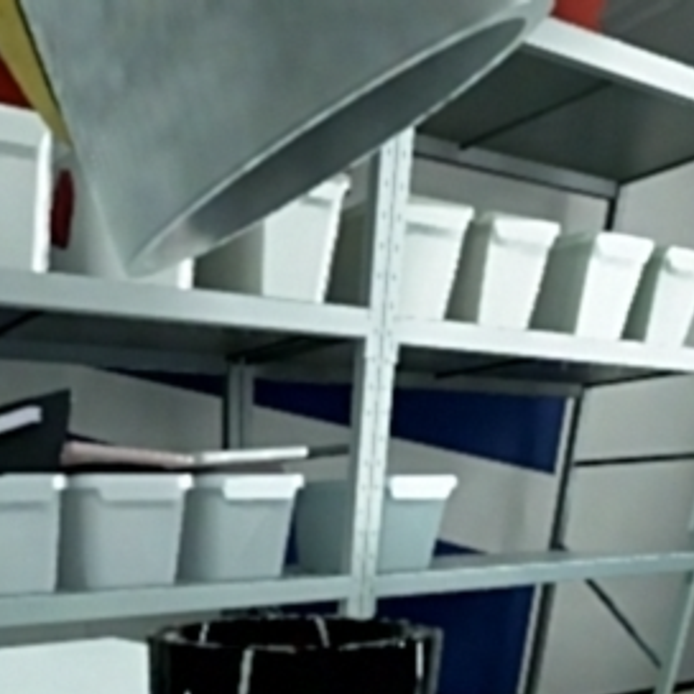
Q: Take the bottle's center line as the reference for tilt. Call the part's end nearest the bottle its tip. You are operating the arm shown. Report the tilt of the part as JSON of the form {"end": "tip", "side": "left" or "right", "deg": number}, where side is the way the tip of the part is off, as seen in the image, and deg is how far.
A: {"end": "tip", "side": "right", "deg": 23}
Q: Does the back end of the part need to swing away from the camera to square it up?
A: Yes
